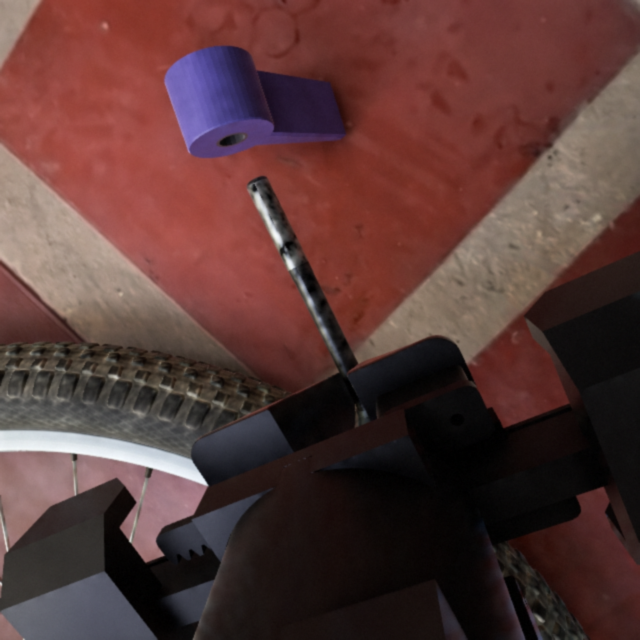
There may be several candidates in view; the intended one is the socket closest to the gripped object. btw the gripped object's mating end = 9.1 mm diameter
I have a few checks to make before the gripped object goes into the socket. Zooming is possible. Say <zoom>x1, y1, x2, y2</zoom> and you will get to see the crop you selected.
<zoom>160, 110, 330, 280</zoom>
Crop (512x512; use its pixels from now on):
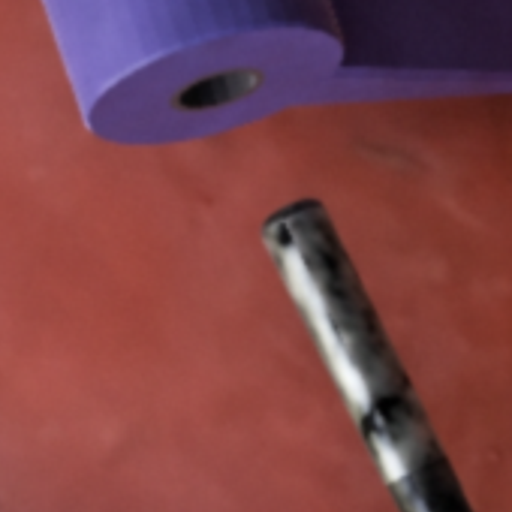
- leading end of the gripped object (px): (288, 212)
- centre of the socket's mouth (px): (217, 90)
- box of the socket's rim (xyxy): [178, 72, 256, 107]
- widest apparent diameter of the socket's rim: 81 px
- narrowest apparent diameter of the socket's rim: 28 px
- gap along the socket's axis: 16 mm
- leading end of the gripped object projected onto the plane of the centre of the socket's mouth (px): (247, 89)
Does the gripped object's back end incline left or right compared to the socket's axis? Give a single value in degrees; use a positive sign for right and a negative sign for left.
8
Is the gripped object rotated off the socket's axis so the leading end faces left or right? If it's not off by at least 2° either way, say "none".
left
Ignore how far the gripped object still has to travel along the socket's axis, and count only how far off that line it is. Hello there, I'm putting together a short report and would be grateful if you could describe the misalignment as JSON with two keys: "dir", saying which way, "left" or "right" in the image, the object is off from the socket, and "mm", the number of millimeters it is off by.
{"dir": "right", "mm": 4}
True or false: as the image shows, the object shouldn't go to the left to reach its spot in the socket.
False
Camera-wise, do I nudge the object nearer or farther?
nearer
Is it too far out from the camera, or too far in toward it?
Too far out from the camera, 3 mm.
